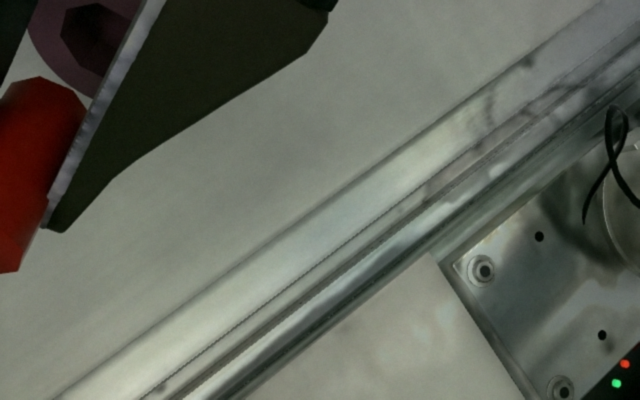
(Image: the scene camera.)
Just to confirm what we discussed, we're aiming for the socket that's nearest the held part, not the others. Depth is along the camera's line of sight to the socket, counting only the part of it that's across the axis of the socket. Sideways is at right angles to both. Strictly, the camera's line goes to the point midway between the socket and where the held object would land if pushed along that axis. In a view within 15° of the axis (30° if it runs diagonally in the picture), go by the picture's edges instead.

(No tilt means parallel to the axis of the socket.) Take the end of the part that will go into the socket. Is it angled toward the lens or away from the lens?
Away from the lens
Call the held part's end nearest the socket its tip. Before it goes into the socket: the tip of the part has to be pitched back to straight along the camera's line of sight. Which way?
Toward the lens
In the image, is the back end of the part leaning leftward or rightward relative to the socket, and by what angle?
Rightward, 4°
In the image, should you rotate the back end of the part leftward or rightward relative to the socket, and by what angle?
Leftward, 4°
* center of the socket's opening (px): [105, 44]
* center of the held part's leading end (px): [49, 109]
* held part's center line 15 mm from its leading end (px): [24, 153]
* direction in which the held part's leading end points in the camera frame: [0.07, -0.73, 0.68]
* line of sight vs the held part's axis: 47°
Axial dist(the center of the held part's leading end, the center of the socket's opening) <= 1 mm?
no
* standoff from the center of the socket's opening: 28.0 mm
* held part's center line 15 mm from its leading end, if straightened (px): [17, 153]
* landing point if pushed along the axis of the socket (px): [99, 40]
